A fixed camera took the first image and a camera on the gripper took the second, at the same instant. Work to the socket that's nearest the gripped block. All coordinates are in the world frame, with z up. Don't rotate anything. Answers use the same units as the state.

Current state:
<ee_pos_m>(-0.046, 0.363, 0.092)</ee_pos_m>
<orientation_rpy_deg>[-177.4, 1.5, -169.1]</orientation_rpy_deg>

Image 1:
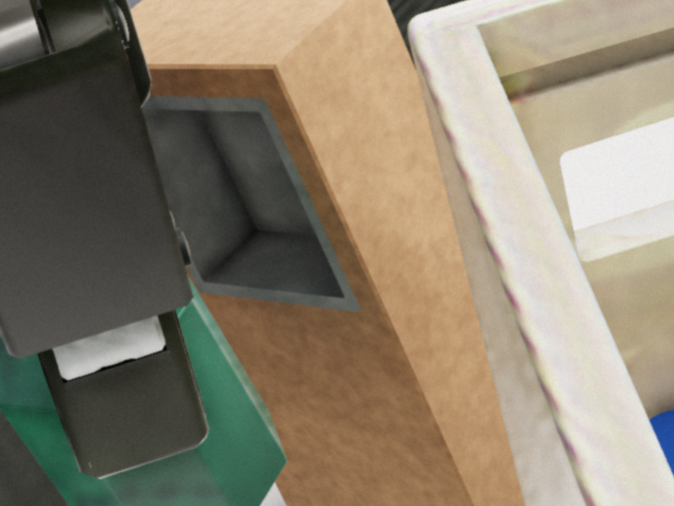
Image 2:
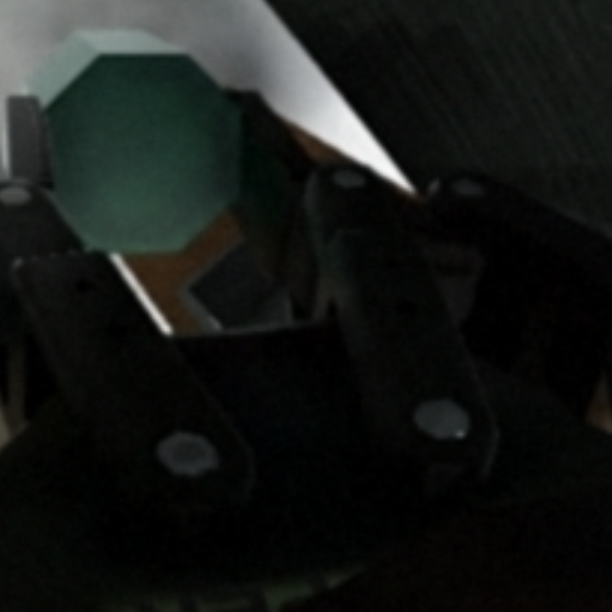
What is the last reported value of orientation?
[-177.4, 1.5, -169.1]
